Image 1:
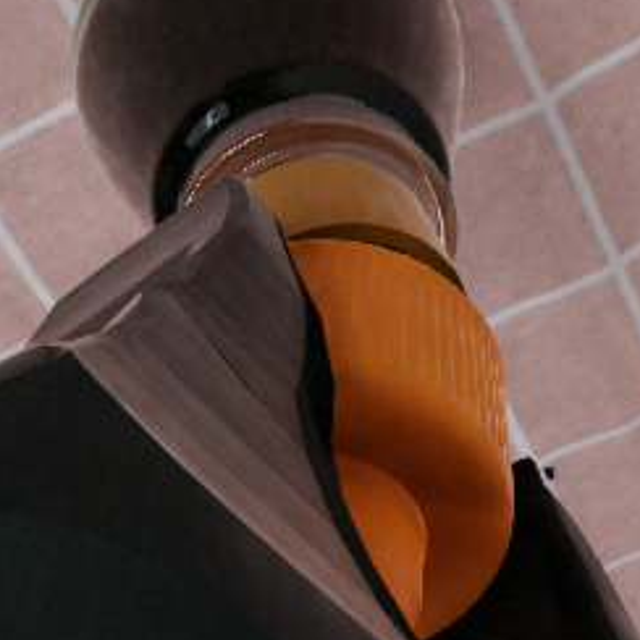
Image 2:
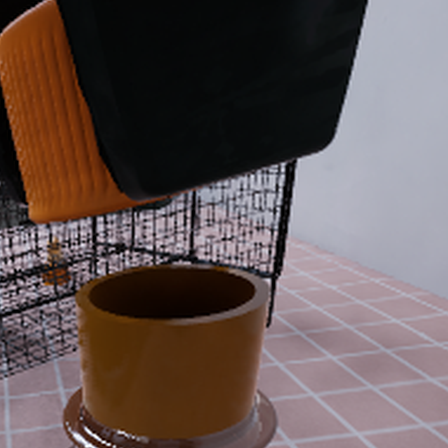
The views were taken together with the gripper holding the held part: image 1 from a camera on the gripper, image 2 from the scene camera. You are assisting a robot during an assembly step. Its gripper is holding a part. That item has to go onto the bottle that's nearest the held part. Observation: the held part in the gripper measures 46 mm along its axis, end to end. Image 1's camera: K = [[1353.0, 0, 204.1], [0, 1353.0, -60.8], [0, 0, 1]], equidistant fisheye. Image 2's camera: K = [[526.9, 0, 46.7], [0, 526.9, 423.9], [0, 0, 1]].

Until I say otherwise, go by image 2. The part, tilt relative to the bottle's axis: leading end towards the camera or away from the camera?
towards

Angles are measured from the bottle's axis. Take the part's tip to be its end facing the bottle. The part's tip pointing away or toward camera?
toward

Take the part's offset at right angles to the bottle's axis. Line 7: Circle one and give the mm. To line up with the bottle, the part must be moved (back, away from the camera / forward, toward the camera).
Forward, toward the camera, 3.0 mm

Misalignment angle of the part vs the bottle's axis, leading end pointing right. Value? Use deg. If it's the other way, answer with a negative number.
10

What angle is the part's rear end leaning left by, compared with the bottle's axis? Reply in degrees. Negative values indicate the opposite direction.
10

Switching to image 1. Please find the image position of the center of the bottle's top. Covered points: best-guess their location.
[341, 337]

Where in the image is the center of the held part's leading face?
[325, 393]

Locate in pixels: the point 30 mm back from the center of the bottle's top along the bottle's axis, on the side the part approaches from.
[396, 543]

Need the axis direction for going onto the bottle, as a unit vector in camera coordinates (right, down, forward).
[-0.06, -0.28, 0.96]

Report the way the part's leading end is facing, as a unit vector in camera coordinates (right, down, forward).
[0.12, -0.26, 0.96]

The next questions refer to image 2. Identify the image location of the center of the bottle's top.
[169, 290]

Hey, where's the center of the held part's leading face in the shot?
[149, 189]

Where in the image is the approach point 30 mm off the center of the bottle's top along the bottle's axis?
[175, 7]

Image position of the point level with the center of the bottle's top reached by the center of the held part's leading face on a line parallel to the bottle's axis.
[148, 284]

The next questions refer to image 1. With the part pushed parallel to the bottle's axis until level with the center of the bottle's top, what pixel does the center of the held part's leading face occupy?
[308, 319]

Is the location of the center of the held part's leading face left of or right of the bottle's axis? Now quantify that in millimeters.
2.6 mm left

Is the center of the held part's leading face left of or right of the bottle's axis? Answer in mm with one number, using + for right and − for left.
-2.6

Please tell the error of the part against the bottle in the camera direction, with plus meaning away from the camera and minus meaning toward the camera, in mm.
-3.1 mm

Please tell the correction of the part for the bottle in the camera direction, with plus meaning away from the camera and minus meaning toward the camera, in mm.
+3.1 mm
